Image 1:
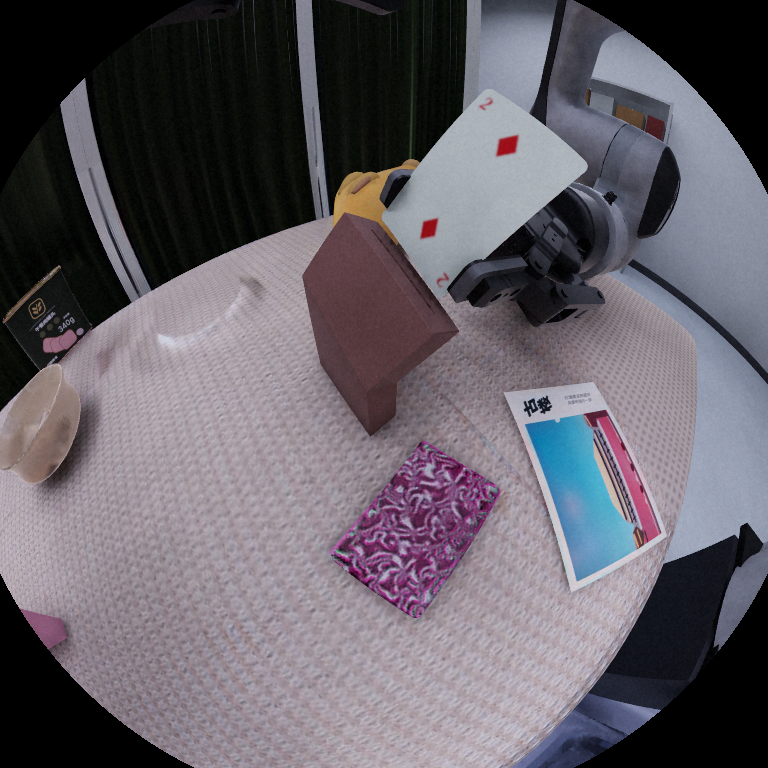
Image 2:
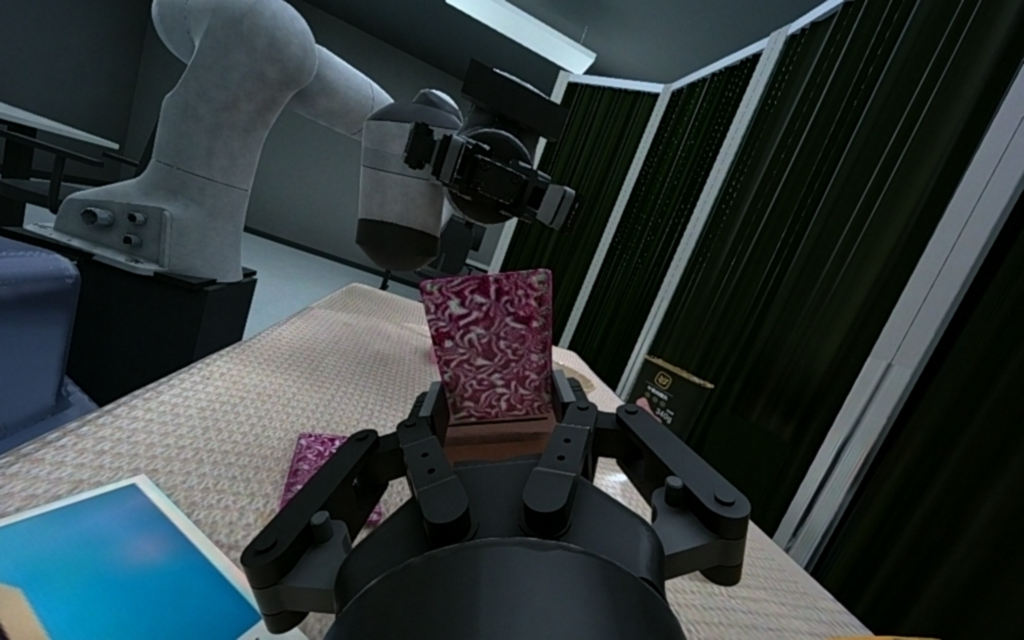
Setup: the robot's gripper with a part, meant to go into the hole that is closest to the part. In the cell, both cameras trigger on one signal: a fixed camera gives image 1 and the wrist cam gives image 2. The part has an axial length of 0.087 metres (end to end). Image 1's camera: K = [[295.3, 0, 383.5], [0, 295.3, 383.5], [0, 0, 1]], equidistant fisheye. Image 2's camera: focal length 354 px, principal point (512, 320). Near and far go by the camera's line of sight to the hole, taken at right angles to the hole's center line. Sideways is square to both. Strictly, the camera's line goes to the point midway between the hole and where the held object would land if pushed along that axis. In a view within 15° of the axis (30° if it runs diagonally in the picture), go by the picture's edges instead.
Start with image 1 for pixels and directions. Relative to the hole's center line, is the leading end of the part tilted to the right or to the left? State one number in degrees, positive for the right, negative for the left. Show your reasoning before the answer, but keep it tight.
Leading end at (407, 254)
50 mm back along its center line: (477, 178)
If it were straight, that would be at (480, 180)
The difference has a component of 3.8 px to the left
At about 2.38 px/mm, that's 3.8 / 2.38 = 1.6 mm
Its rear end leans asin(1.6 / 50) = 2° that way, so its leading end points to the right
So: 2
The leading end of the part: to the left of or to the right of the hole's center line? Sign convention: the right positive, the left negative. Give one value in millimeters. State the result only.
-1.7
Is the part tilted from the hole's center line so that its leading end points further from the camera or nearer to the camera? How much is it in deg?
8 degrees further
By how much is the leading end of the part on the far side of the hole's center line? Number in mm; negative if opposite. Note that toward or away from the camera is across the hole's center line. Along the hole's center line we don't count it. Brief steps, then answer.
Image 1: leading end at (407, 254), hole at (400, 267)
Image 2: leading end at (502, 417), hole at (497, 422)
Let g be the gap along the axis, d the offset away from image 1's camera, and s the offset to the right in image 1
s ≈ -1.7 mm
In image 1 it looks 7.0 mm out along the axis: 0.93 g + 0.36 d = 7.0
In image 2 it looks 2.2 mm out along the axis: 0.56 g - 0.72 d - 0.41 s = 2.2
Solving: g = 6.4 mm, d = 2.9 mm
So: 2.9
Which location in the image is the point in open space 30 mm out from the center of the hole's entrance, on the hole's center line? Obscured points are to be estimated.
(442, 223)
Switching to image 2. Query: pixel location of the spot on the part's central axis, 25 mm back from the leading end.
(498, 383)
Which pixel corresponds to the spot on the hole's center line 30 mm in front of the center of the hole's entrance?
(494, 388)
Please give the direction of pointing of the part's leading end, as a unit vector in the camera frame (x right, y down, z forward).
[0.07, 0.84, 0.53]
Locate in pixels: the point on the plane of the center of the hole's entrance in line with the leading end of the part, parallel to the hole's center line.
(502, 424)
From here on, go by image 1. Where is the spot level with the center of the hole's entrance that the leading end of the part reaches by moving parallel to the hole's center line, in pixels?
(399, 263)
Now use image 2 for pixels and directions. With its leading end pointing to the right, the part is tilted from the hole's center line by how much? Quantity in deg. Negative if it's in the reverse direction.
2
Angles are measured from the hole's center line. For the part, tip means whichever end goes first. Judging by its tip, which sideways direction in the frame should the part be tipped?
Left
